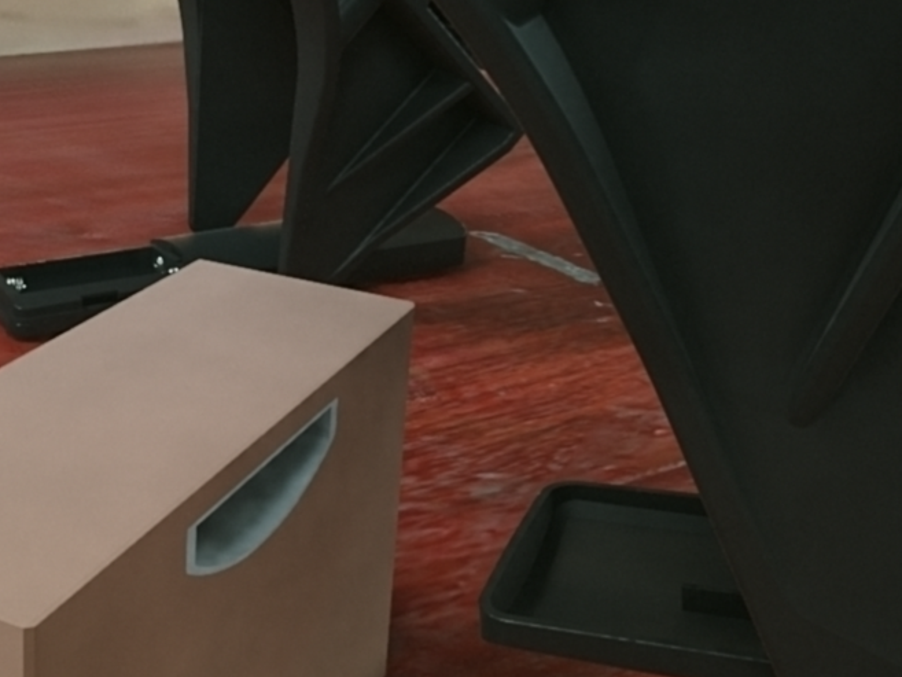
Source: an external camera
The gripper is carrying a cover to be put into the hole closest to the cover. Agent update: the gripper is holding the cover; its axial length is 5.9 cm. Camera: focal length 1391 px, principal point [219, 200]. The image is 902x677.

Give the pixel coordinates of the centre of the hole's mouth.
[268, 497]
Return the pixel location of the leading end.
[510, 568]
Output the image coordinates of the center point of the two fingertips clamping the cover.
[858, 637]
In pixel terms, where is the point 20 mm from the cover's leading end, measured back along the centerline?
[689, 594]
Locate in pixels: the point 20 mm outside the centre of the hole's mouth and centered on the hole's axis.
[418, 539]
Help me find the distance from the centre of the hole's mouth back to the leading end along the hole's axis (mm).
31 mm
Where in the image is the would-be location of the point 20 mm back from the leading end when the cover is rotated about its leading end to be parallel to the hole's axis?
[687, 617]
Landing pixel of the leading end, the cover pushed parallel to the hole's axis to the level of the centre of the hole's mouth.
[269, 500]
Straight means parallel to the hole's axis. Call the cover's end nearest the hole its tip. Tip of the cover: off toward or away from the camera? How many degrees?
Away, 2.3°
